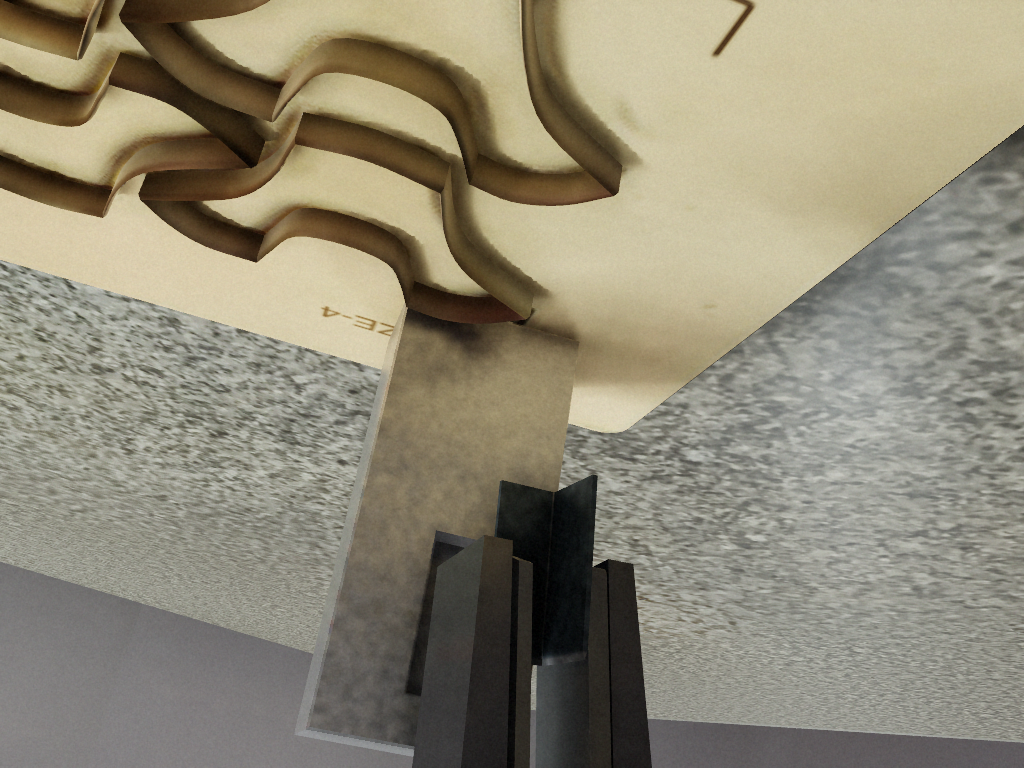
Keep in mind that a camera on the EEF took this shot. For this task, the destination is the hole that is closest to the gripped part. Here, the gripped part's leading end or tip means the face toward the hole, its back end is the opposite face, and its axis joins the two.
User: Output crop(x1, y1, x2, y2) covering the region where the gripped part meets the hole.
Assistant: crop(300, 408, 660, 768)
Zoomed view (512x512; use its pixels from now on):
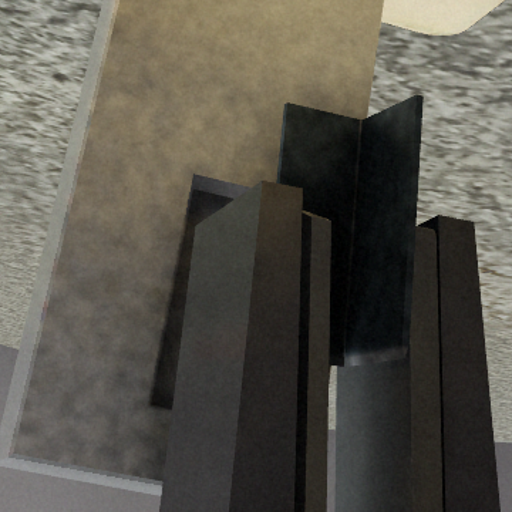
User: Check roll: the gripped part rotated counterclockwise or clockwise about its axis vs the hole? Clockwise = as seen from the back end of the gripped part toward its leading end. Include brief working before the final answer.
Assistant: Across its leading end, its midline runs from (303, 361) to (325, 113)
Matched to the hole, that would run from (295, 359) to (332, 115)
So it's rolled about 4° counterclockwise
Answer: Counterclockwise
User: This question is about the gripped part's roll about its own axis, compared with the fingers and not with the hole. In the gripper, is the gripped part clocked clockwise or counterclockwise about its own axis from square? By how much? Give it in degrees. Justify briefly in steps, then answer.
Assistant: Across its leading end, its midline runs from (303, 361) to (325, 113)
Square in the fingers, that would run from (304, 361) to (323, 113)
So it's rolled about 1° clockwise
Answer: Clockwise, 1°
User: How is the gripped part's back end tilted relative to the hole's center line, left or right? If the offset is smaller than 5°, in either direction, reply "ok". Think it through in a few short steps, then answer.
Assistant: Leading end at (314, 232)
10 mm back along its center line: (362, 216)
If it were straight, that would be at (346, 212)
The difference has a component of 16.8 px right
At about 10.19 px/mm, that's 16.8 / 10.19 = 1.6 mm
Its back end leans asin(1.6 / 10) = 9° that way, so its leading end points left
Answer: Right
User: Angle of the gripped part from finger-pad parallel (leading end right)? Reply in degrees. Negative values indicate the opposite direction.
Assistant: 1
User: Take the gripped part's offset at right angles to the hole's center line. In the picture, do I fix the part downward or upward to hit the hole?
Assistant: Fix it downward in the picture.
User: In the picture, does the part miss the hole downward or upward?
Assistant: It misses upward in the picture.
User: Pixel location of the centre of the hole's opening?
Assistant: (221, 296)
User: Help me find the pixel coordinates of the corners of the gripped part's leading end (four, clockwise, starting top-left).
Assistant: (284, 104), (364, 123), (346, 368), (259, 354)
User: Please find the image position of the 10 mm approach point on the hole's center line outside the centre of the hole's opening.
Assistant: (242, 283)
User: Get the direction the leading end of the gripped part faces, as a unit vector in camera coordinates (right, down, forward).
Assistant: [-0.44, 0.32, 0.84]
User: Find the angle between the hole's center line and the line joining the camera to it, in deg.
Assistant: 16°
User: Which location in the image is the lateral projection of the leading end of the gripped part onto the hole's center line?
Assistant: (304, 244)
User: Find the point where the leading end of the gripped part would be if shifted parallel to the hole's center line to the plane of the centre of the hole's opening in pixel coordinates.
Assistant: (230, 286)
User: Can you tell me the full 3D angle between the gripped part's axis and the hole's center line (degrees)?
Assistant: 10°
